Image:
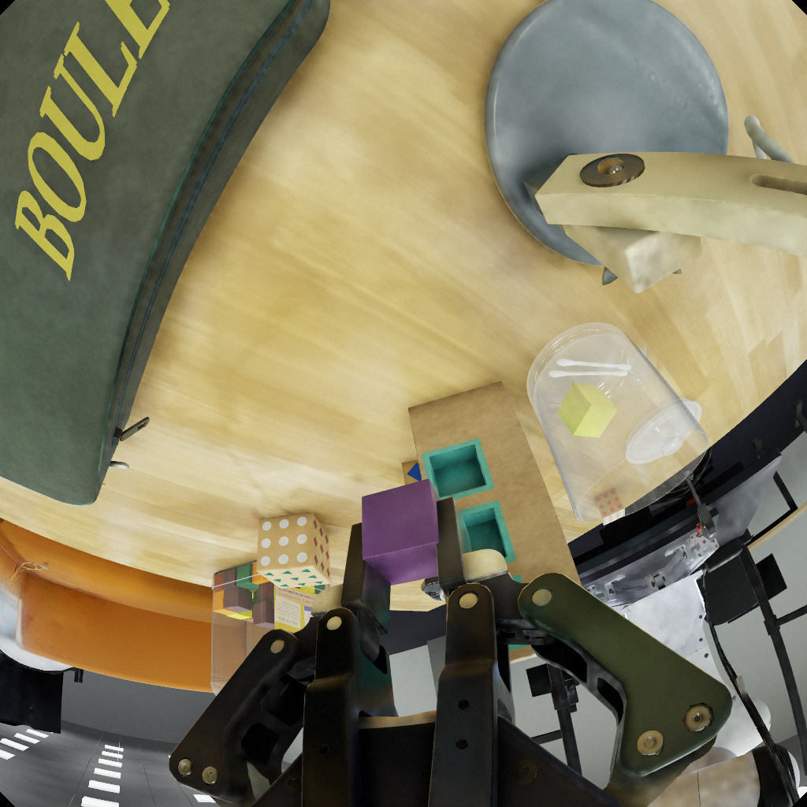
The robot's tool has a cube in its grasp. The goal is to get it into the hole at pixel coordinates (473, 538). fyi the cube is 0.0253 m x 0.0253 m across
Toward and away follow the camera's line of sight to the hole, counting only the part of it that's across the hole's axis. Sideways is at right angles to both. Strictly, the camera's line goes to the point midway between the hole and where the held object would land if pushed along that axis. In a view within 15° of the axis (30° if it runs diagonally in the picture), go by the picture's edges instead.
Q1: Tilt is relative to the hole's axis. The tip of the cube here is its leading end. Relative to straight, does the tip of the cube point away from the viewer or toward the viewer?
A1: toward

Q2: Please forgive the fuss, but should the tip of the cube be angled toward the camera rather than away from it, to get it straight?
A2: No

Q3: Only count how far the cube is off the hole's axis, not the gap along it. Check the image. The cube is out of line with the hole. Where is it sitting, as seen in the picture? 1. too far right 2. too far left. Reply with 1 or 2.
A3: 2

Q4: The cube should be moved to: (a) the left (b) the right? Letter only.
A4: b

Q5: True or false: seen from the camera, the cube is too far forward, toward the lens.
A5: True

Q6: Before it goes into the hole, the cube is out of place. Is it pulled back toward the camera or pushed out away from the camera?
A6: Pulled back

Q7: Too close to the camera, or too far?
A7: Too close.

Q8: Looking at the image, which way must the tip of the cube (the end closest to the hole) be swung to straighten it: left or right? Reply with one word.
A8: left
